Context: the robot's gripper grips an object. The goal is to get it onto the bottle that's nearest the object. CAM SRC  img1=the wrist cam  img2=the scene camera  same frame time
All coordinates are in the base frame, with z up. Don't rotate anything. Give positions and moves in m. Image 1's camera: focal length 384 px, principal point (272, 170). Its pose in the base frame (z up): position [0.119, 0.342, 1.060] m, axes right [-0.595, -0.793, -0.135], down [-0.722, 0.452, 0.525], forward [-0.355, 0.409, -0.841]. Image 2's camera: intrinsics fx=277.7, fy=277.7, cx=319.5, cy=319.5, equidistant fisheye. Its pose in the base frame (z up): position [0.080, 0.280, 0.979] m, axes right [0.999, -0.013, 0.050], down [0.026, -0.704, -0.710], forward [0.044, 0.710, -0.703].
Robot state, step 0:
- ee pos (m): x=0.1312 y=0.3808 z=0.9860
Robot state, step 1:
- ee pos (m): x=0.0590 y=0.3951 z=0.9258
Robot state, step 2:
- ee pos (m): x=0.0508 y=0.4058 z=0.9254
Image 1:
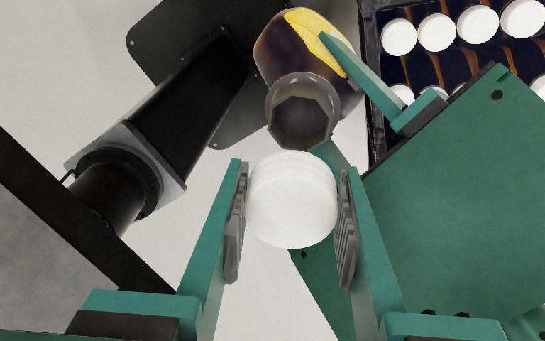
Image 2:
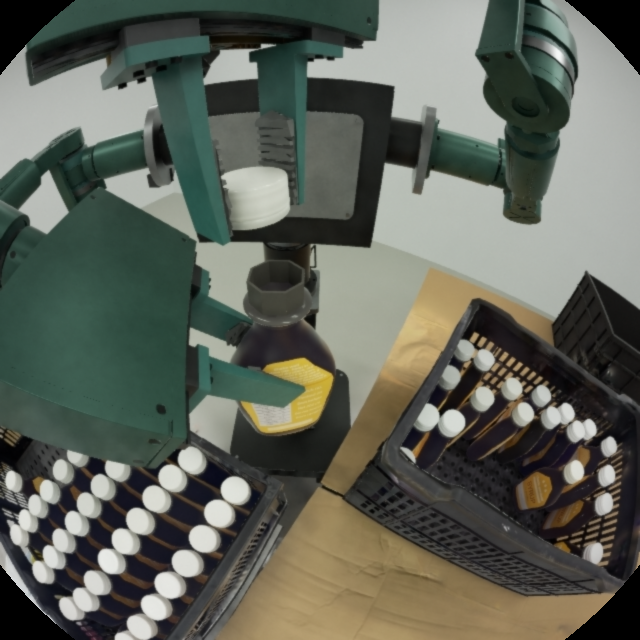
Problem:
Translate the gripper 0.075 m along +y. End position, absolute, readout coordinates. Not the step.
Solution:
x=0.0508 y=0.4808 z=0.9254
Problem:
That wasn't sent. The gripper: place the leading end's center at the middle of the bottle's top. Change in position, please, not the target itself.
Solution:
x=0.0118 y=-0.0088 z=-0.0311
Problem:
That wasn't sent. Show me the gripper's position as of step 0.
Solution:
x=0.1312 y=0.3808 z=0.9860
